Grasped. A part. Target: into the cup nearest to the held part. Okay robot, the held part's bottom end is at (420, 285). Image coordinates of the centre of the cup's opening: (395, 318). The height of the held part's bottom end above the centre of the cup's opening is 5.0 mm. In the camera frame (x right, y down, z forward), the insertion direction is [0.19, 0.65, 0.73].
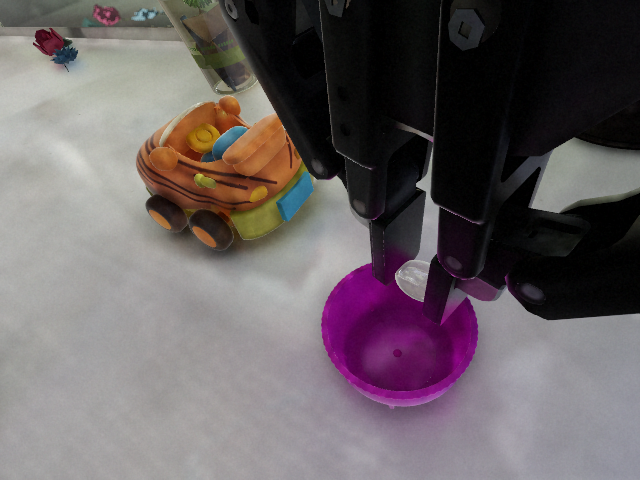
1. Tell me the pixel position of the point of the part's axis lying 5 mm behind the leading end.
(424, 275)
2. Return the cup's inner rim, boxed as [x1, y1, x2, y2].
[326, 262, 471, 390]
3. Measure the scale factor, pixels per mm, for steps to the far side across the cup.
2.3
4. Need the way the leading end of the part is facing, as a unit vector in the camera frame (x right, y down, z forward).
[-0.13, 0.80, 0.59]
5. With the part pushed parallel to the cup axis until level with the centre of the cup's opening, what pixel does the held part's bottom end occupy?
(420, 292)
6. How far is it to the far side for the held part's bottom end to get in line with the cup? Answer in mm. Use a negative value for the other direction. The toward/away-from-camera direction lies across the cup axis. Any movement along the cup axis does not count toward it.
-12.2
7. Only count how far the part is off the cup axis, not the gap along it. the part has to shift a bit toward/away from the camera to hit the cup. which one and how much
toward, 12.2 mm
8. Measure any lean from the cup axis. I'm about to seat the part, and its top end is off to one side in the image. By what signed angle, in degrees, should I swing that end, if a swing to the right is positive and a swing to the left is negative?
-16°
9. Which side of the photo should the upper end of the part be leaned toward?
The left.
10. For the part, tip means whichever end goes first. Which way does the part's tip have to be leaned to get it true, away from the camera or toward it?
Away
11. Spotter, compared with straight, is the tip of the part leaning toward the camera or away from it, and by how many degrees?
Toward the camera, 15°
